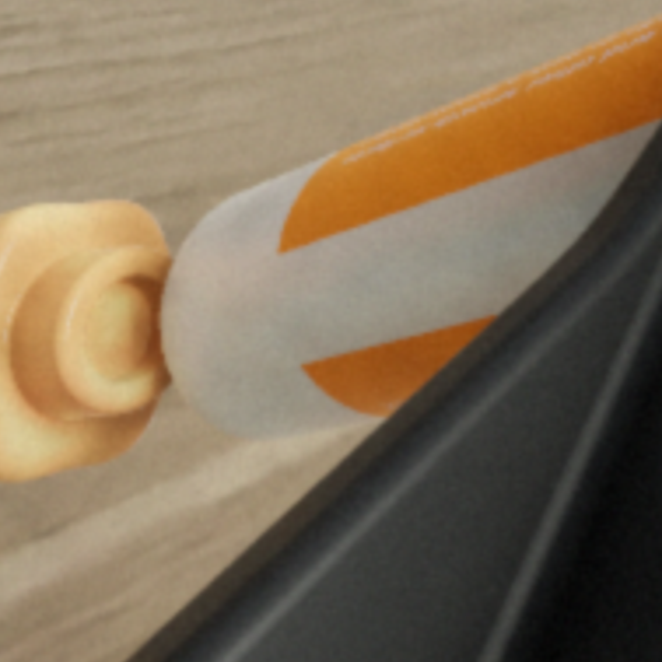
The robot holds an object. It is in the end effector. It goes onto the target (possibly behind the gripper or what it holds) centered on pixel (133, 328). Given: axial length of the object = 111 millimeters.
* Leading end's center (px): (277, 308)
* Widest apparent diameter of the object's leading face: 259 px
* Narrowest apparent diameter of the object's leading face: 222 px
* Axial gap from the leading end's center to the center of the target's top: 4 mm
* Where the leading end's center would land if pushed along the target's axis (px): (237, 311)
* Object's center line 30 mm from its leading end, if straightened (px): (600, 280)

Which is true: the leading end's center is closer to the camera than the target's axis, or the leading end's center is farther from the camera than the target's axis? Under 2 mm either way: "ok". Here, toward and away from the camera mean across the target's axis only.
Farther

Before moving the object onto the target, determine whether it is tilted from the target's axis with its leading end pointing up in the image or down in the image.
Down

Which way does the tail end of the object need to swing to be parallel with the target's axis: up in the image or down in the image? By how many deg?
Down, 6 degrees

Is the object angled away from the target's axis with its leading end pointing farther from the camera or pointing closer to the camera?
Farther

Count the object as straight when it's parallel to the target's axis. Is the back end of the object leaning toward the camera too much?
Yes
